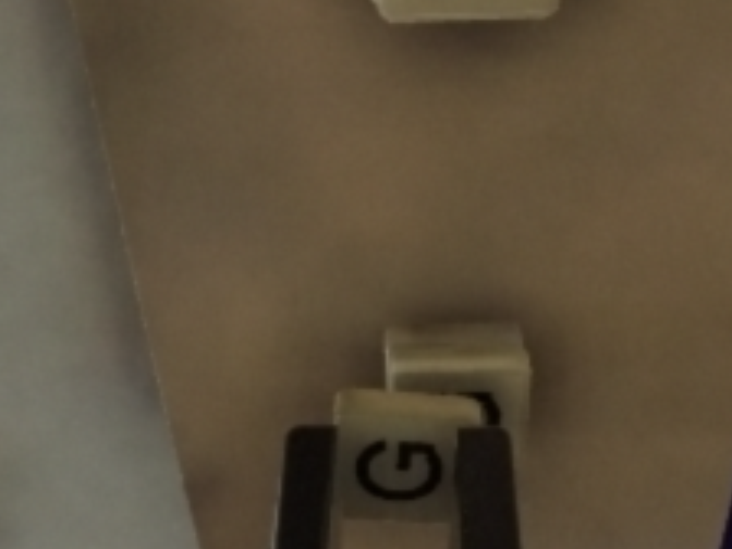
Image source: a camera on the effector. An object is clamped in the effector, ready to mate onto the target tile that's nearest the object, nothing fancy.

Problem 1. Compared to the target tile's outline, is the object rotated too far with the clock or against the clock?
with
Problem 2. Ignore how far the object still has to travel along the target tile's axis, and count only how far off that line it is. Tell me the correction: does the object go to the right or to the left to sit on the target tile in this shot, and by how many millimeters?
To the right, 8.2 millimeters
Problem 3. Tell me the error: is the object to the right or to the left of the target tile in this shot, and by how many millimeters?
To the left, 8.2 millimeters
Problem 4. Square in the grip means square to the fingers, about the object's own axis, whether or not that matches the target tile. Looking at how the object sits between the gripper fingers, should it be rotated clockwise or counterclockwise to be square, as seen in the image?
Counterclockwise
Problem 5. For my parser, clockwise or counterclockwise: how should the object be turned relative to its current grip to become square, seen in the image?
counterclockwise
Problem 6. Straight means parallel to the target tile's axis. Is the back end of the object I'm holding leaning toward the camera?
Yes.
